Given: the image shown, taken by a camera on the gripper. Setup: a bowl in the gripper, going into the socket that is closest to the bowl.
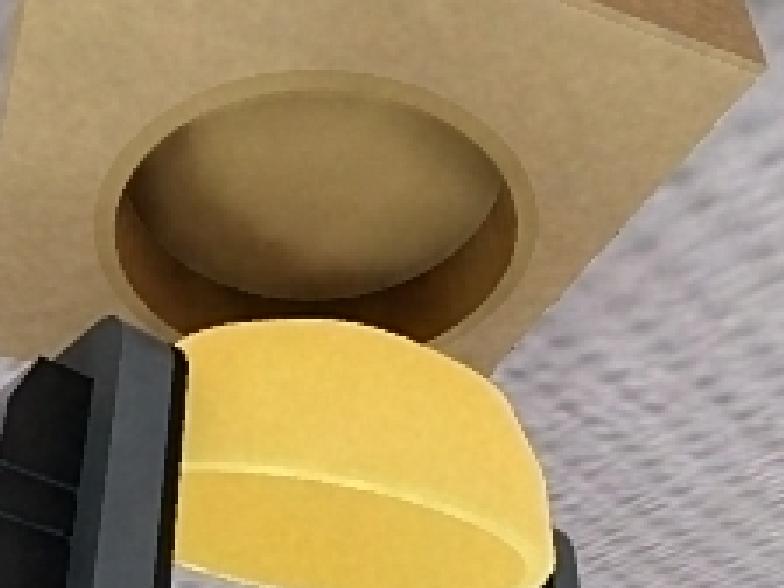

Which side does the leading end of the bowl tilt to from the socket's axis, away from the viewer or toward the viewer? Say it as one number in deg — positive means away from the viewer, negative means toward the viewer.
-11

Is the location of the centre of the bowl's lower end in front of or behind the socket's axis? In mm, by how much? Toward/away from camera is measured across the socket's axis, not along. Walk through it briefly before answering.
Leading end at (340, 374), socket at (316, 250)
Gap along the axis ≈ 18.3 mm
Pushed straight in, it lands at (335, 249)
Its miss has a component of 0.9 px toward the viewer
Scale that way ≈ 5.68 px/mm
Offset = 0.9 / 5.68 = 0.2 mm
Answer: 0.2 mm in front

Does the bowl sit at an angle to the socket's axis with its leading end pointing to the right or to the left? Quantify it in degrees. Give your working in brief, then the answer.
Leading end at (340, 374)
10 mm back along its center line: (326, 459)
If it were straight, that would be at (343, 452)
The difference has a component of 17.5 px to the left
At about 9.42 px/mm, that's 17.5 / 9.42 = 1.9 mm
Its back end leans asin(1.9 / 10) = 11° that way, so its leading end points to the right
Answer: 11 degrees right

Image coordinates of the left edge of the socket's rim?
(116, 257)

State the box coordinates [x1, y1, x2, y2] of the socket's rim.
[115, 89, 517, 367]

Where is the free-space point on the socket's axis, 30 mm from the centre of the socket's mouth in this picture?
(323, 468)

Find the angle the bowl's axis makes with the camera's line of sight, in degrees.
66

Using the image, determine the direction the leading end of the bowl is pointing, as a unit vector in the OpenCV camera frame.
[0.15, -0.93, 0.35]
